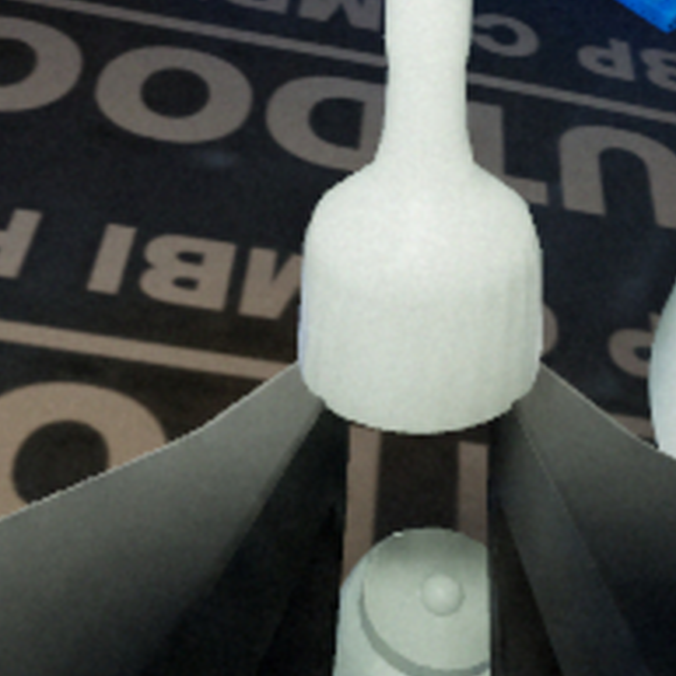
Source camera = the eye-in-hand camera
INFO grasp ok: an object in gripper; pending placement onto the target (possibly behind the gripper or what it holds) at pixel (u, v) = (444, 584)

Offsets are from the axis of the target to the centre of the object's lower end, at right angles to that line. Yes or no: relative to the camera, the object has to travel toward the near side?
Yes
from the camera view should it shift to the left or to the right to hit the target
to the right
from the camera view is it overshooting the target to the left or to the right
to the left
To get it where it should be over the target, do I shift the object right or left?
right
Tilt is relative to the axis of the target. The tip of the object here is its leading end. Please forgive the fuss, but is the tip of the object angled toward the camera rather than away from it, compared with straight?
Yes
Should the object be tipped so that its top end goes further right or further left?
right
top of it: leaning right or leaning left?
left
